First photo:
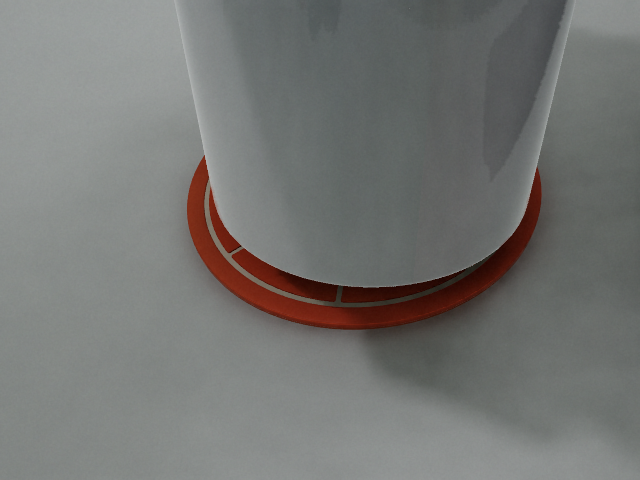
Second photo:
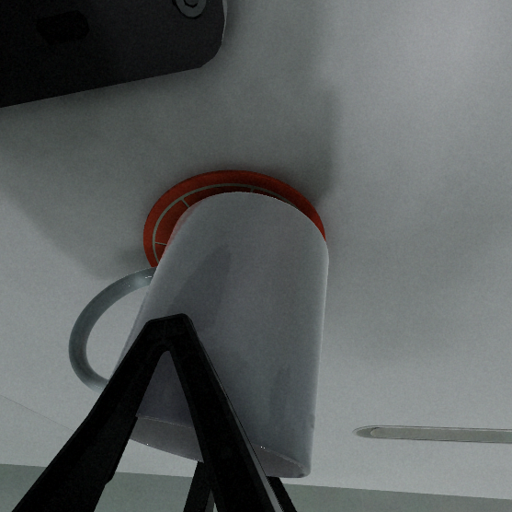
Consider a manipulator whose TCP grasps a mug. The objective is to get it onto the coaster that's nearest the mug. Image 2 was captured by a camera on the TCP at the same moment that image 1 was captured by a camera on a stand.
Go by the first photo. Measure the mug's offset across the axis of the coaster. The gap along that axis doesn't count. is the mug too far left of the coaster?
no
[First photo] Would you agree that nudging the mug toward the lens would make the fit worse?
Yes
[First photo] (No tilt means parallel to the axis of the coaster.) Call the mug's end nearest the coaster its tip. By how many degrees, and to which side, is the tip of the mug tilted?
3.9° to the left
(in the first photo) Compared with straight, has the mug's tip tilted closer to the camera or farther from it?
Closer to the camera.
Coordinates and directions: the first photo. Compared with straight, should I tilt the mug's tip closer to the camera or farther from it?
Farther from the camera.
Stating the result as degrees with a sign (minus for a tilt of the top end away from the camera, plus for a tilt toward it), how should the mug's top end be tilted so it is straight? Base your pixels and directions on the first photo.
+8.2°
